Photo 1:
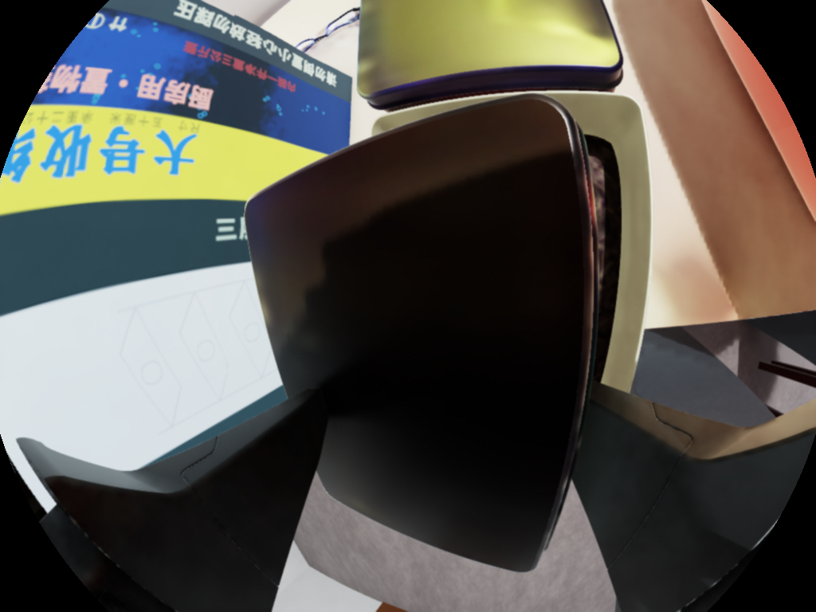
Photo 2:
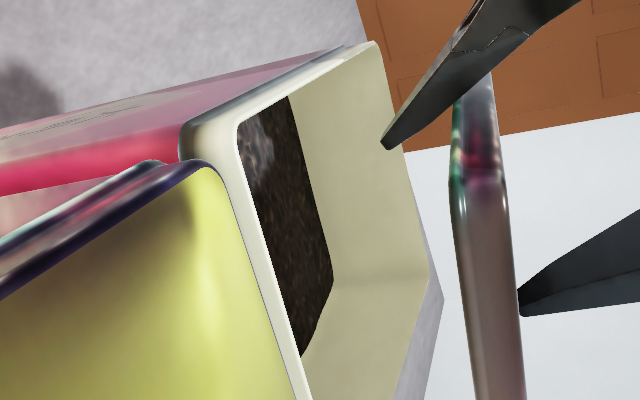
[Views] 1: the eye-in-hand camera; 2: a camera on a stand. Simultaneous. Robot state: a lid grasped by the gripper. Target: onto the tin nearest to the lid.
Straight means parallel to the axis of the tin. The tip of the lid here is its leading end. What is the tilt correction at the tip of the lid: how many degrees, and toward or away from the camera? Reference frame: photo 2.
6° away from the camera

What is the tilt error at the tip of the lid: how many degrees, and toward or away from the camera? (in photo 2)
6° toward the camera

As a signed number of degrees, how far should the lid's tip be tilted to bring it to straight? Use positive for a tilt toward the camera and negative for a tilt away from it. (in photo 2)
-6°

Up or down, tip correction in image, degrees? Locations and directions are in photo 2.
Down 2°

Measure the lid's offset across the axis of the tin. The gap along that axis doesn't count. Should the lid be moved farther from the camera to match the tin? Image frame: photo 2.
No

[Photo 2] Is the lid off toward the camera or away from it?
away

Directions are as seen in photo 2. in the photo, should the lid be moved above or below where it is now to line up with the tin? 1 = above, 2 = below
1
